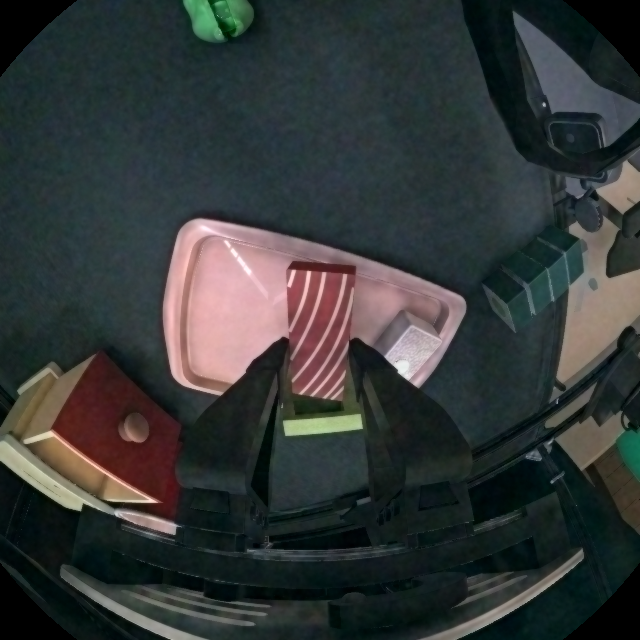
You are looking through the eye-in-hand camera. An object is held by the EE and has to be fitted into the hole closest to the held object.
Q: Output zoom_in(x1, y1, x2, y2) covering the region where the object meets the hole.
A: zoom_in(210, 260, 410, 460)
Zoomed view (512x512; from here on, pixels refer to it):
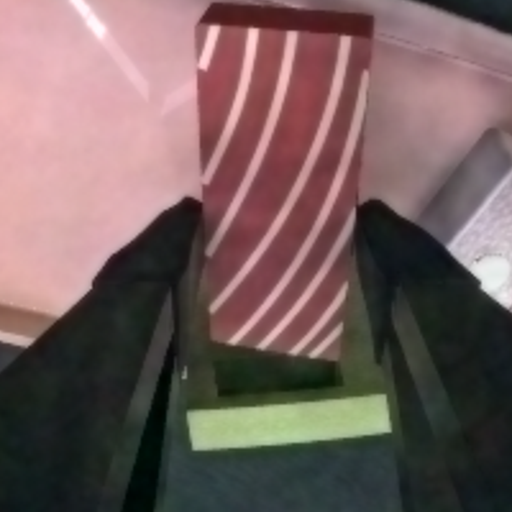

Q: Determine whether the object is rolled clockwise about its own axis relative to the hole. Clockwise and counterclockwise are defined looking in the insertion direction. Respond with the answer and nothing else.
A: yes

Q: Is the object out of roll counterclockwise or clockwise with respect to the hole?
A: clockwise

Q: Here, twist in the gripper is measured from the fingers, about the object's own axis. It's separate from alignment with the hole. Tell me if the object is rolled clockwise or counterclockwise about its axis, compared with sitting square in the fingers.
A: clockwise

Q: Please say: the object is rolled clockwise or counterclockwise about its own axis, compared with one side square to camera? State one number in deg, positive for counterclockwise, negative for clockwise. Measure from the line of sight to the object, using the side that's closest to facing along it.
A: -9

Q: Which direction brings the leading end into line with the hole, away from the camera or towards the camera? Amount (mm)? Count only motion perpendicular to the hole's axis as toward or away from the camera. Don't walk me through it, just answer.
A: towards, 0.8 mm

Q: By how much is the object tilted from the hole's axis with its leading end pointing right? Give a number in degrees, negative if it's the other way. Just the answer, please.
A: -1
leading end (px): (277, 336)
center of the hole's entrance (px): (277, 373)
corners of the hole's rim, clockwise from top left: (213, 360), (336, 350), (344, 386), (215, 397)
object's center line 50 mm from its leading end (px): (283, 140)
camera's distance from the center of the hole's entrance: 16.3 cm
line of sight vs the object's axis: 41°
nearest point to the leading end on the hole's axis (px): (277, 339)
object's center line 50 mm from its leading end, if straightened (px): (277, 141)
